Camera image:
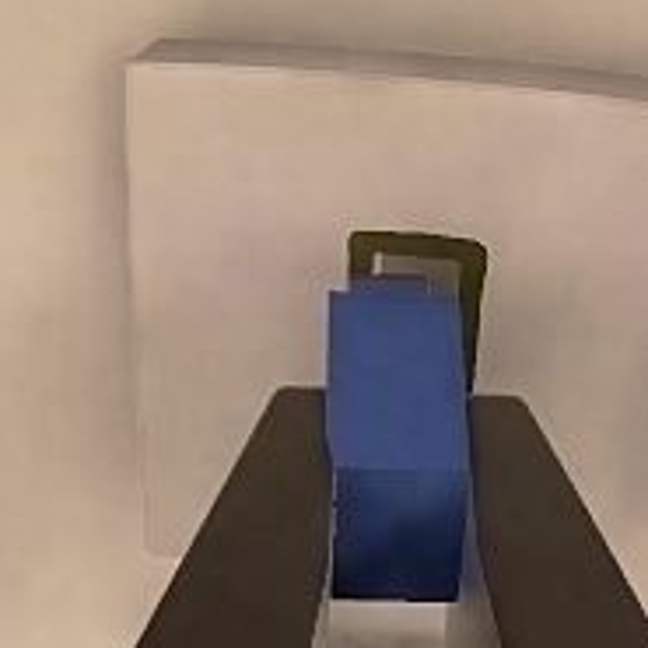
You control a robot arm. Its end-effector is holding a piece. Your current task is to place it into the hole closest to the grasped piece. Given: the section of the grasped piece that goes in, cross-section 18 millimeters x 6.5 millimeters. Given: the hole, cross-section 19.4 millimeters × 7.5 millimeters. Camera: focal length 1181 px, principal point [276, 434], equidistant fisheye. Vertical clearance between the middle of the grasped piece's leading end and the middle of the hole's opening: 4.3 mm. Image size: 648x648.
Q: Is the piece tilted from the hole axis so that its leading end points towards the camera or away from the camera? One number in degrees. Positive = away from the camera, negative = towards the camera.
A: +7.0
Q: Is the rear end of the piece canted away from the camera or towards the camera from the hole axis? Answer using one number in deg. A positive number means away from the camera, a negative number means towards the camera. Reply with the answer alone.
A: -7.0
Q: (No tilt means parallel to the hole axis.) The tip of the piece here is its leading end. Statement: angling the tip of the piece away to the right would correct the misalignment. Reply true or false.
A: true
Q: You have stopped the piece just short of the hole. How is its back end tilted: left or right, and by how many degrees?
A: Right, 6.4°
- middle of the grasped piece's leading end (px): [384, 377]
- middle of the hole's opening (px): [409, 360]
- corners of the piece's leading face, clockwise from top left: [347, 273], [426, 274], [419, 474], [345, 473]
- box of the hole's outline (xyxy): [360, 251, 462, 459]
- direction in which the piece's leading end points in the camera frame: [0.05, -0.42, 0.90]
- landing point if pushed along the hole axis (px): [390, 353]
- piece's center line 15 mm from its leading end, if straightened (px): [363, 474]
